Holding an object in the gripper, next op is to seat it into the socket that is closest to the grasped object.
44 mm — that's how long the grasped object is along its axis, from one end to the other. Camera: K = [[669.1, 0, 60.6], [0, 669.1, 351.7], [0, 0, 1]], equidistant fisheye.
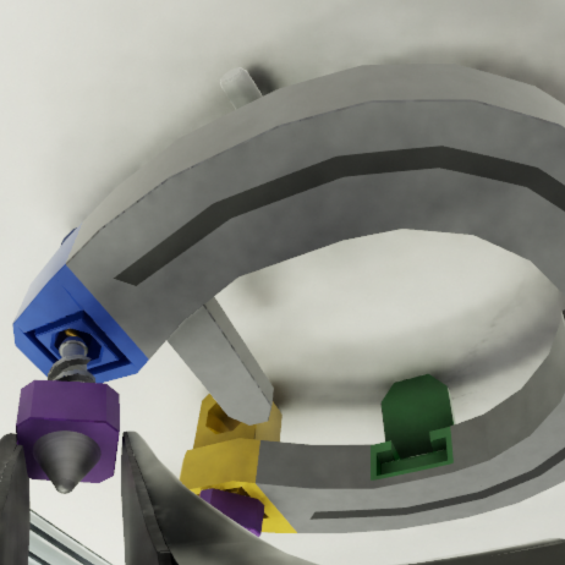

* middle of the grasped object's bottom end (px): (73, 343)
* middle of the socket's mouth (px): (76, 348)
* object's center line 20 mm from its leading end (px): (69, 403)
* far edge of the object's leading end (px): (71, 352)
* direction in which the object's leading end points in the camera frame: [0.06, -0.68, 0.73]
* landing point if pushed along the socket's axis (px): (75, 337)
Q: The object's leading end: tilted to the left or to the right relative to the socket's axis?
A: left
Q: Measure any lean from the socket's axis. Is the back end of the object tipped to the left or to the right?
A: right
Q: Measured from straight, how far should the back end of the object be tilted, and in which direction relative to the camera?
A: 9°, away from the camera
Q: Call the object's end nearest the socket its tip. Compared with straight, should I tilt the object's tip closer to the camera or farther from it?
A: Closer to the camera.
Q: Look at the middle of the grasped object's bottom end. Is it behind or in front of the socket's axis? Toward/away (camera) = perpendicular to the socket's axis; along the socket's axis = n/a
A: in front
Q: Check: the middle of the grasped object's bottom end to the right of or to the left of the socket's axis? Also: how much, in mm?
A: 1.1 mm left
